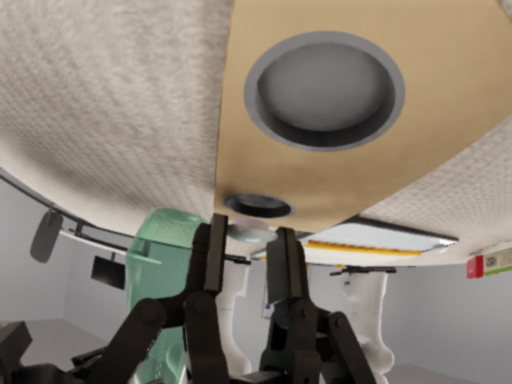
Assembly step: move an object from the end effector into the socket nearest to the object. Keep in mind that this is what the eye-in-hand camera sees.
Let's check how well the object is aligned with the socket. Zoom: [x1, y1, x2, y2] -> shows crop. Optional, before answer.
[190, 180, 330, 320]
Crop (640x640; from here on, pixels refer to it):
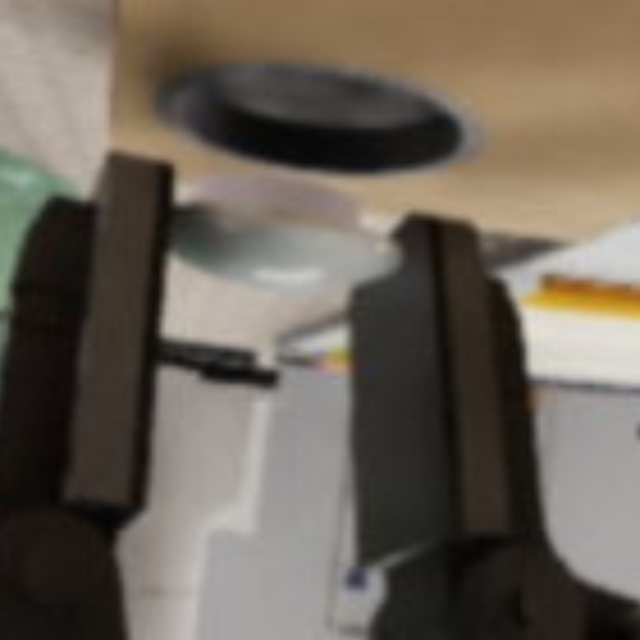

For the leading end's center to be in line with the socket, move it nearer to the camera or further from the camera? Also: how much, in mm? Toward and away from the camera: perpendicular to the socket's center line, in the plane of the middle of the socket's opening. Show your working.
Leading end at [277, 196], socket at [318, 128]
Gap along the axis ≈ 9.1 mm
Pushed straight in, it lands at [287, 122]
Its miss has a component of 2.5 px nearer to the camera
Scale that way ≈ 2.84 px/mm
Offset = 2.5 / 2.84 = 0.9 mm
So: 0.9 mm further

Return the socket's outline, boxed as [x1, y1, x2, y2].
[173, 70, 464, 173]

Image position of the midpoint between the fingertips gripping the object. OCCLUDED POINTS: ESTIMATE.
[270, 275]

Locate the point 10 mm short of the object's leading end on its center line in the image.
[266, 282]

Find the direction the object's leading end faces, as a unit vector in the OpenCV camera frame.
[0.12, -0.92, 0.37]

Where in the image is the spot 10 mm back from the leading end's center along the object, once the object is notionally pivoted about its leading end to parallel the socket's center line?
[267, 282]
